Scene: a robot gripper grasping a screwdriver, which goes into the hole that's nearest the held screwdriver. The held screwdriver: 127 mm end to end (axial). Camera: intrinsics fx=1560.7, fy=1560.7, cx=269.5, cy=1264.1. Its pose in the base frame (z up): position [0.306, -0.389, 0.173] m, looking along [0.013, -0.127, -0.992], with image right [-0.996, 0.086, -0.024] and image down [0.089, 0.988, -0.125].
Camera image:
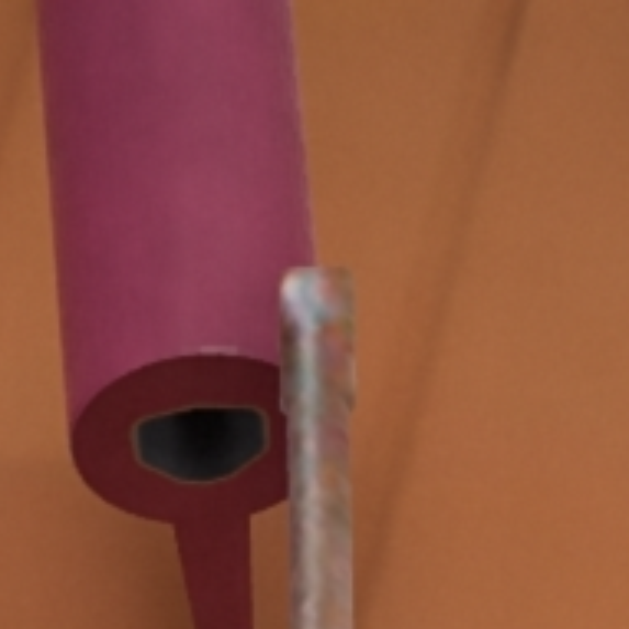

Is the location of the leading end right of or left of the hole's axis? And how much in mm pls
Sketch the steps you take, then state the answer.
Leading end at (316, 275), hole at (202, 446)
Gap along the axis ≈ 1.4 mm
Pushed straight in, it lands at (314, 257)
Its miss has a component of 128.6 px right
Scale that way ≈ 13.27 px/mm
Offset = 128.6 / 13.27 = 9.7 mm
Final answer: right, 9.7 mm
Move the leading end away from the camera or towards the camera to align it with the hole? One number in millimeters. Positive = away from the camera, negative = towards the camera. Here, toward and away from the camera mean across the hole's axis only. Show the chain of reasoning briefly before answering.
Leading end at (316, 275), hole at (202, 446)
Gap along the axis ≈ 1.4 mm
Pushed straight in, it lands at (314, 257)
Its miss has a component of 173.4 px towards the camera
Scale that way ≈ 9.28 px/mm
Offset = 173.4 / 9.28 = 18.7 mm
Final answer: 18.7
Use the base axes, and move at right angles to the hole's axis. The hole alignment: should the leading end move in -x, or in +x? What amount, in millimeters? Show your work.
Move right ≈ -9.7 mm, along [-1.00, 0.00, 0.03]
Move away from the camera ≈ 18.7 mm, along [-0.03, 0.00, -1.00]
x: -9.7 × -1.0 + 18.7 × -0.03 = 9.1 mm
Final answer: +x, 9.1 mm
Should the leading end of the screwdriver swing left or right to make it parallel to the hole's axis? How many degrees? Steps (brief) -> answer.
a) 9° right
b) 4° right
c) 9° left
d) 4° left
Leading end at (316, 275)
20 mm back along its center line: (320, 545)
If it were straight, that would be at (342, 543)
The difference has a component of 22.5 px left
At about 14.82 px/mm, that's 22.5 / 14.82 = 1.5 mm
Its rear end leans asin(1.5 / 20) = 4° that way, so its leading end points right
Final answer: d
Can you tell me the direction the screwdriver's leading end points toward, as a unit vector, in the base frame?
[-0.08, -1.00, 0.00]
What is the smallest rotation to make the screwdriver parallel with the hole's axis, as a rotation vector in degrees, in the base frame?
[0, 0, 4]
